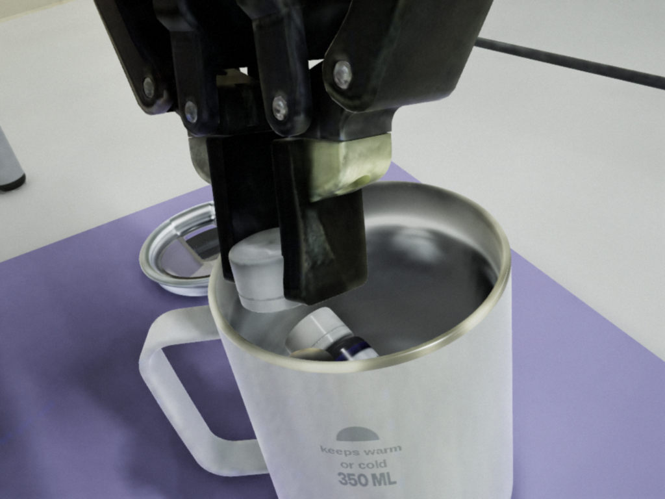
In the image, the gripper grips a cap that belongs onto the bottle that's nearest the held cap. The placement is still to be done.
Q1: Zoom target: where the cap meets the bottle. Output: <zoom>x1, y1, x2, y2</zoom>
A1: <zoom>160, 170, 420, 430</zoom>
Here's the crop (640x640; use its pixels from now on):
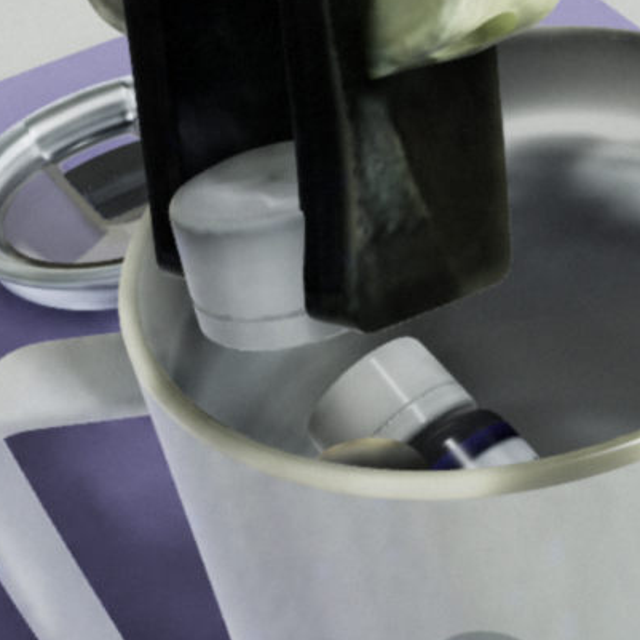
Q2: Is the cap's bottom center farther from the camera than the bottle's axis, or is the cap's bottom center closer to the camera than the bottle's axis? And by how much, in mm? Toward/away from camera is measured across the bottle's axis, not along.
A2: 1.4 mm farther
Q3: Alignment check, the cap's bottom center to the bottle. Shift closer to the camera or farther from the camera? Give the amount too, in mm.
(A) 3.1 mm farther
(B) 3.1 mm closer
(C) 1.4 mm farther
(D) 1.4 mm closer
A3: D
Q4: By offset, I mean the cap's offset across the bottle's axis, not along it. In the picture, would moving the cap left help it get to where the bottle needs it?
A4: No
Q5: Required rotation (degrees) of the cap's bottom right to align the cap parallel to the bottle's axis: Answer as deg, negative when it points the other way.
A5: 0
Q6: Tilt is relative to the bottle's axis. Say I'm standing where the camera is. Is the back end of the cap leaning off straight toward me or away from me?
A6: Away
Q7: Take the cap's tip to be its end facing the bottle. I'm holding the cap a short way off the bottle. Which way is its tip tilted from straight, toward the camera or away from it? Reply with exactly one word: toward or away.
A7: toward
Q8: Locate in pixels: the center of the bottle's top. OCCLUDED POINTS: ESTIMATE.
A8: [360, 489]
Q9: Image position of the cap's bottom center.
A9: [303, 298]
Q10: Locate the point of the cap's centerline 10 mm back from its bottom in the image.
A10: [279, 210]
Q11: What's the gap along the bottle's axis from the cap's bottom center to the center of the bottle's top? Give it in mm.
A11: 26.4 mm
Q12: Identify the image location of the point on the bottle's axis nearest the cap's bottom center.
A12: [311, 305]
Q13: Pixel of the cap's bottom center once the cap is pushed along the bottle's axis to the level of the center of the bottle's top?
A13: [352, 481]
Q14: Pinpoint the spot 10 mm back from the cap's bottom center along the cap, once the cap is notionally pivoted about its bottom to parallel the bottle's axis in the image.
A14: [281, 219]
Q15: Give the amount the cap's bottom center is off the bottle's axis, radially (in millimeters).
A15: 1.6
